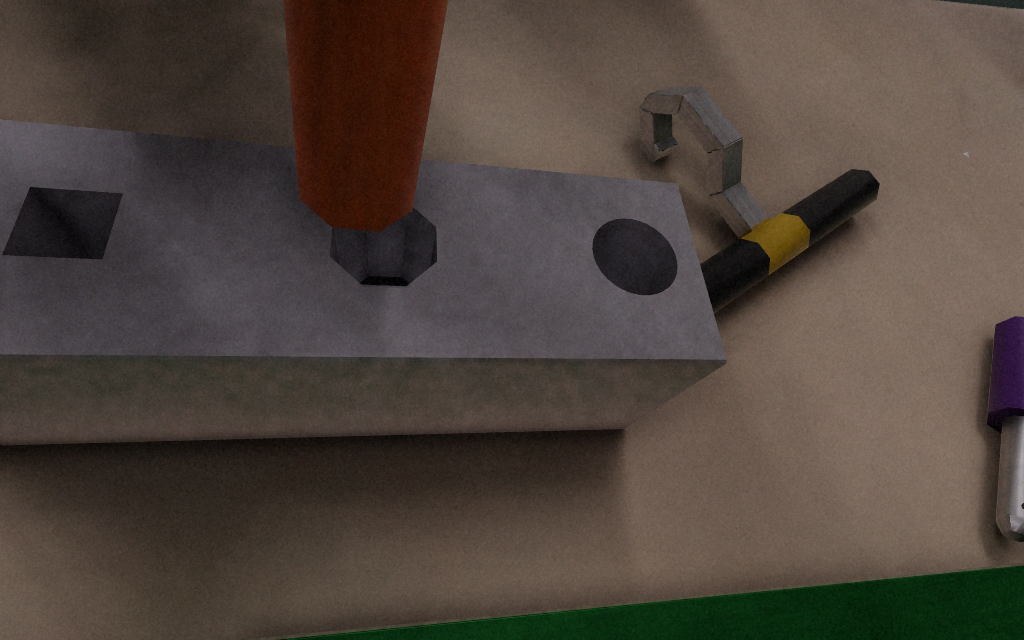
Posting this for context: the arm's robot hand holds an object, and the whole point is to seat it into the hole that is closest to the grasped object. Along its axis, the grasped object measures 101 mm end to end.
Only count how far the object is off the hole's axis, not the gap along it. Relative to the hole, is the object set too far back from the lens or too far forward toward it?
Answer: Too far forward toward the lens, 2.8 mm.
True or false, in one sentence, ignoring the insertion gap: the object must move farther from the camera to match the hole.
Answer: True, it must move farther from the camera.
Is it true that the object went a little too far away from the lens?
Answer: No
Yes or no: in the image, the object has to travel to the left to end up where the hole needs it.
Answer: No
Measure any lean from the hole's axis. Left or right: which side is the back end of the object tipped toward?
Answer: Right
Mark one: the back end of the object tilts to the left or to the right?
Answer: right
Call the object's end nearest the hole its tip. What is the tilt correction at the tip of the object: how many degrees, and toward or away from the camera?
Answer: 5° away from the camera
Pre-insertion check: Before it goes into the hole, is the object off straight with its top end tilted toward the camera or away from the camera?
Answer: Its top end is tilted 5° away from the camera.
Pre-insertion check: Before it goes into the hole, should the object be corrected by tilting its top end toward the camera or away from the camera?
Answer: Its top end should be tilted 5° toward the camera.
